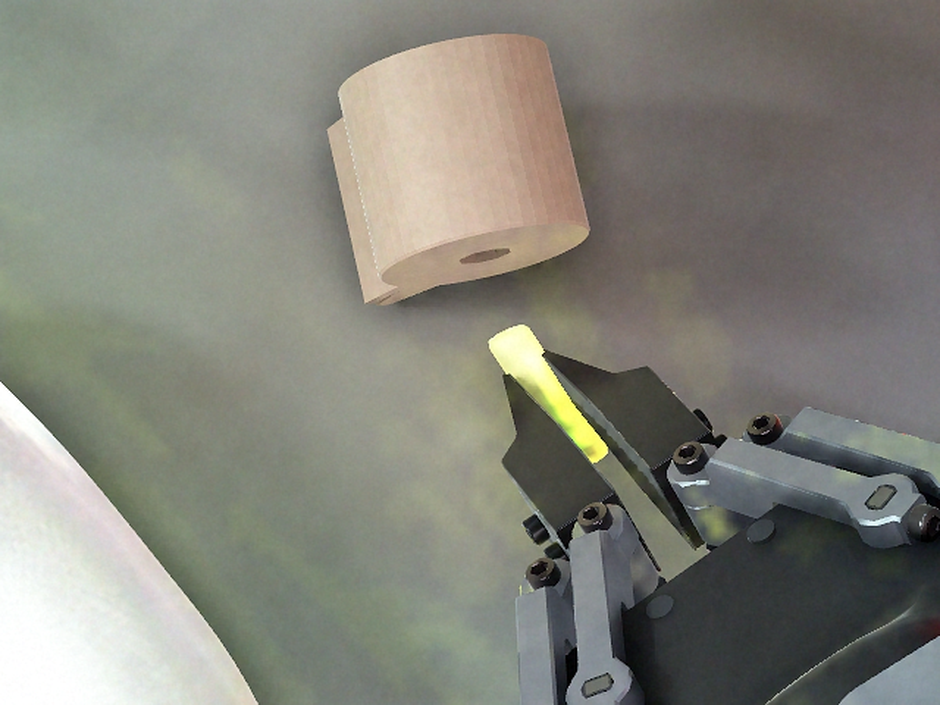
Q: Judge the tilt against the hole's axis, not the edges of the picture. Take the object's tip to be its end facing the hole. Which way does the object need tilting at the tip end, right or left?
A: Right

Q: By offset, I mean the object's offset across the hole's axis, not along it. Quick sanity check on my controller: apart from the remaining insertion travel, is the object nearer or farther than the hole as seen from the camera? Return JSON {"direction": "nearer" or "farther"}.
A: {"direction": "nearer"}

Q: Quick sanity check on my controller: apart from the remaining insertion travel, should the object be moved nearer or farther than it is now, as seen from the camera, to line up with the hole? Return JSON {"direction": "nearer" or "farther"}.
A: {"direction": "farther"}

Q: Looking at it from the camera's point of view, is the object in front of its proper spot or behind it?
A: front

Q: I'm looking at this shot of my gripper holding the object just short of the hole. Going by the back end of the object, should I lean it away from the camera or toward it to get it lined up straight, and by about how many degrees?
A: Toward the camera, 14°

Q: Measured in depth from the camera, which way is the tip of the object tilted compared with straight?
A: Toward the camera
